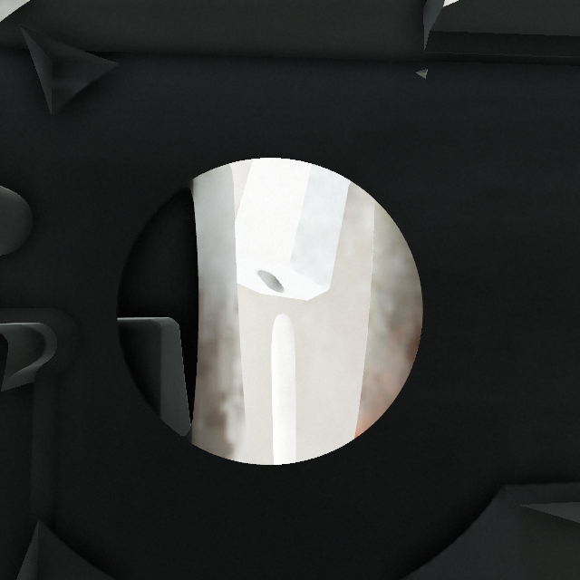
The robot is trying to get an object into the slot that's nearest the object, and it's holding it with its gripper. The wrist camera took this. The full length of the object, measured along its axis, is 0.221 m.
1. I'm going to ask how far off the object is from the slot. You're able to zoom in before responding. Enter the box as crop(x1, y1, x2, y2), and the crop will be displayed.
crop(90, 200, 350, 460)
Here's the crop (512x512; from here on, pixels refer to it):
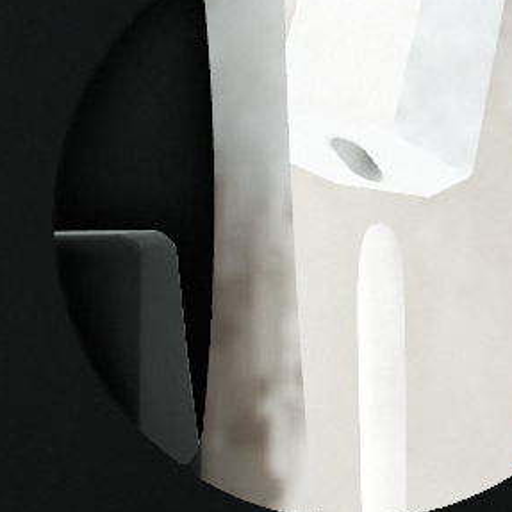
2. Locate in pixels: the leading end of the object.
[382, 225]
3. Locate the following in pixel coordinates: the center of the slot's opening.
[358, 161]
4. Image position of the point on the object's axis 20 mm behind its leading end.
[383, 339]
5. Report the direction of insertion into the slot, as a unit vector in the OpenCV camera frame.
[0.21, -0.94, 0.27]
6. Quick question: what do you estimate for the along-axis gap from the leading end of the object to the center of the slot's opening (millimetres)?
7
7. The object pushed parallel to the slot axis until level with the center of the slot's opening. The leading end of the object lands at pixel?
[390, 185]
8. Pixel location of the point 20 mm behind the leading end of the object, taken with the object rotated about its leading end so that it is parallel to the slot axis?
[357, 337]
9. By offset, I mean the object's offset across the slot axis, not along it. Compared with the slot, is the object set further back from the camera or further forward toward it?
Further back
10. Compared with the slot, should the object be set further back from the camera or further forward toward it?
Further forward
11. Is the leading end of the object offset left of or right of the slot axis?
Right
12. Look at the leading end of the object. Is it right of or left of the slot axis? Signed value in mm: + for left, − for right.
-6
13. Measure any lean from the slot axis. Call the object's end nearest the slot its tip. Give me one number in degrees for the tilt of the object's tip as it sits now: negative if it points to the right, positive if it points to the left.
+13°
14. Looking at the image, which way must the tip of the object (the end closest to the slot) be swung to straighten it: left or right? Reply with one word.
right
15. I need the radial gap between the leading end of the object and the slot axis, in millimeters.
12
